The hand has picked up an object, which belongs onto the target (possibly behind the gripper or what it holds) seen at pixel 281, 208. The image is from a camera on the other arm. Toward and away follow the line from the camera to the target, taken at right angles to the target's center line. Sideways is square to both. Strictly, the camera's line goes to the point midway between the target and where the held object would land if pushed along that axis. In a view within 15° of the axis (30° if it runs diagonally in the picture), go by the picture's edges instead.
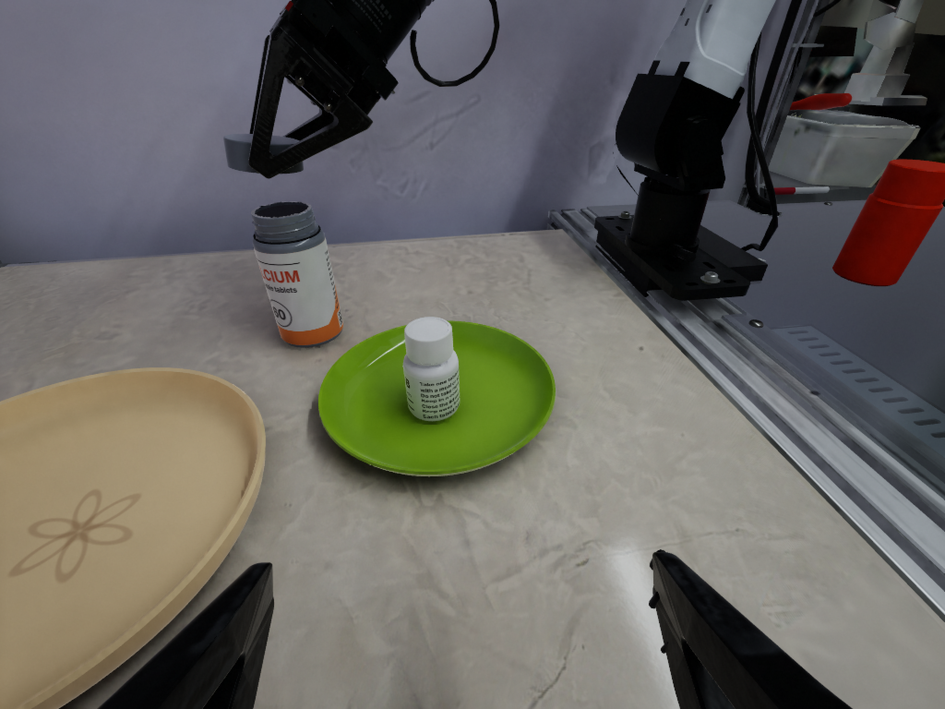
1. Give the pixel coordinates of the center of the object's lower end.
(266, 166)
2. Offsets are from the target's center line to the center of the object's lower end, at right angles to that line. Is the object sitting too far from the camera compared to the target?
Yes
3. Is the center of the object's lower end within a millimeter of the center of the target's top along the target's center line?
no
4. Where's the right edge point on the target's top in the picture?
(311, 205)
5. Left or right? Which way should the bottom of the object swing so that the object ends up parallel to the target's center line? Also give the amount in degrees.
8° right
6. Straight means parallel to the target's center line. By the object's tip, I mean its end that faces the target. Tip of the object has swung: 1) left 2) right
1
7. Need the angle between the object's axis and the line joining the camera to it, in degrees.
80
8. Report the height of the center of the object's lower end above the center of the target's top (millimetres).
25
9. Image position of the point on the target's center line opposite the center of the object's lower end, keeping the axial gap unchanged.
(272, 172)
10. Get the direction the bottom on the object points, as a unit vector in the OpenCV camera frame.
[-0.11, 0.85, 0.52]
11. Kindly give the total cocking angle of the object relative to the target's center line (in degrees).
8
